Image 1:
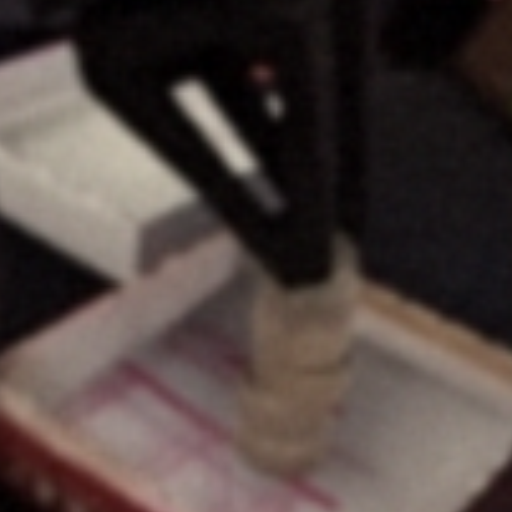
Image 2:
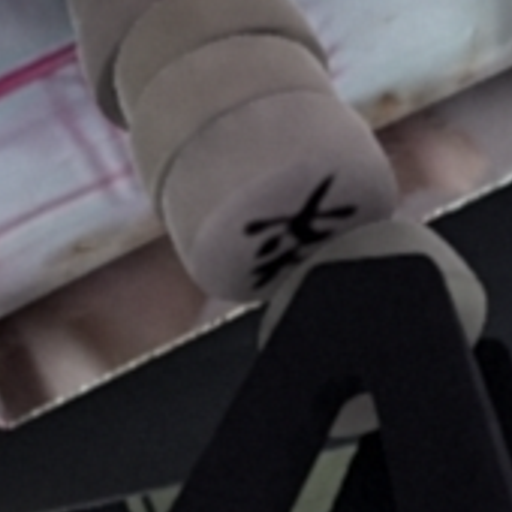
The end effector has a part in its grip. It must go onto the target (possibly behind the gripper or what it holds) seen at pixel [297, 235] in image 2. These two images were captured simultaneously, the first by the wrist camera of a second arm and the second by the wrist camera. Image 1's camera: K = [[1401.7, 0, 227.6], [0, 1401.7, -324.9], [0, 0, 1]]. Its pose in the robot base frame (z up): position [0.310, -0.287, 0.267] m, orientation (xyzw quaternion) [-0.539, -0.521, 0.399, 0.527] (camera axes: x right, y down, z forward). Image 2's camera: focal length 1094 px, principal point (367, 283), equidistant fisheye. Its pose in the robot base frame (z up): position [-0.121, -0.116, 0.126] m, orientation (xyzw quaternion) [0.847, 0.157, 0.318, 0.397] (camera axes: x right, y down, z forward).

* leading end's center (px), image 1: (299, 275)
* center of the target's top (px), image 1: (311, 274)
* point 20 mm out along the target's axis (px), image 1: (321, 206)
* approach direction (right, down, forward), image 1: [-0.12, 0.98, 0.13]
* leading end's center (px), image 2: (350, 302)
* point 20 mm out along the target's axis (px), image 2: (369, 377)
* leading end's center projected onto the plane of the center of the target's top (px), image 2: (334, 271)
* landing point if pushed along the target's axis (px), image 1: (297, 292)

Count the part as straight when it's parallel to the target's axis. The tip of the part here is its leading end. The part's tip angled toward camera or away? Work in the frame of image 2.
away

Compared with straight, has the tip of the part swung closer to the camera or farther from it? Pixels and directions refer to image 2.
farther

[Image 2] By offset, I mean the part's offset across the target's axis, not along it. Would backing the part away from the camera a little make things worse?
Yes

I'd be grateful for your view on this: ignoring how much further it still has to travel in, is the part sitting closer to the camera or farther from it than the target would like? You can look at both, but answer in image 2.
farther

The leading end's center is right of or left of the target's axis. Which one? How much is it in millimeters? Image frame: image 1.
3.3 mm left

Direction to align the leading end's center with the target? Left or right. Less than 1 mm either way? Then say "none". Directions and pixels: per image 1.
right
